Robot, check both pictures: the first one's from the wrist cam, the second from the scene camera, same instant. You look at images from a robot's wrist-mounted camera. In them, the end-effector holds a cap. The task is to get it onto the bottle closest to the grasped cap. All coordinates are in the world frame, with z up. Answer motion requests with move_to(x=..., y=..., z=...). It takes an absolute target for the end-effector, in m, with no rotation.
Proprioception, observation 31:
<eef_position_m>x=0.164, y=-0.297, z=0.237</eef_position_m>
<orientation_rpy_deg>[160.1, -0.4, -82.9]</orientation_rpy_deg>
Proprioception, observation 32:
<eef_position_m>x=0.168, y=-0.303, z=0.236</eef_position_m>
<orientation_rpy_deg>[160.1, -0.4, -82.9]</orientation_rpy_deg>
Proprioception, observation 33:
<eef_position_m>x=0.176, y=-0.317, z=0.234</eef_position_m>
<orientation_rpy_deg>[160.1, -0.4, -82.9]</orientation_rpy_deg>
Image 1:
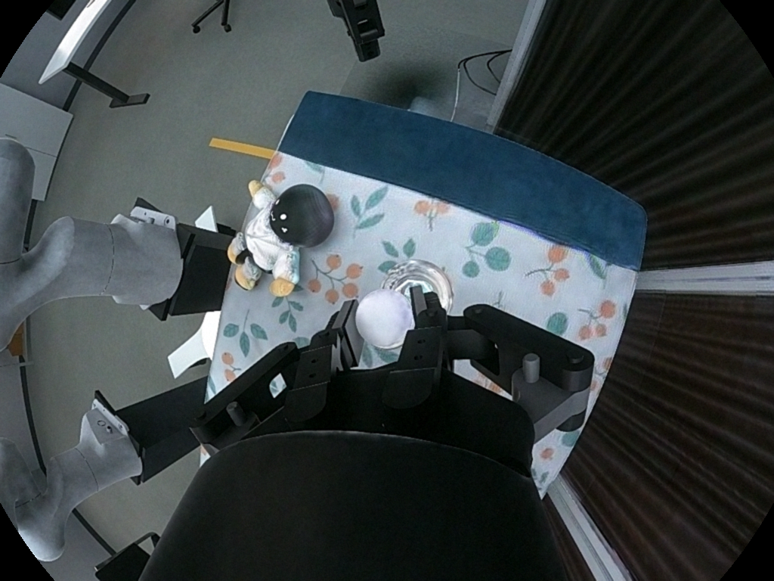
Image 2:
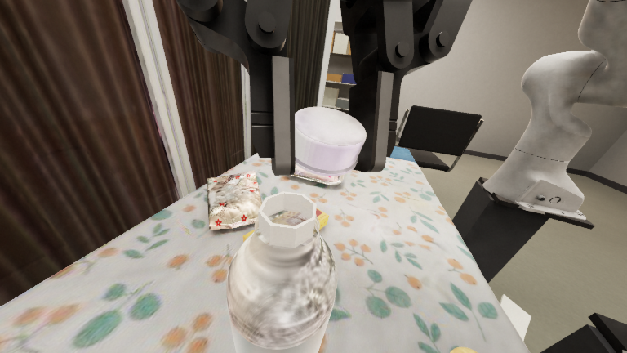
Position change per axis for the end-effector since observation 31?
x=0.012, y=-0.020, z=-0.003
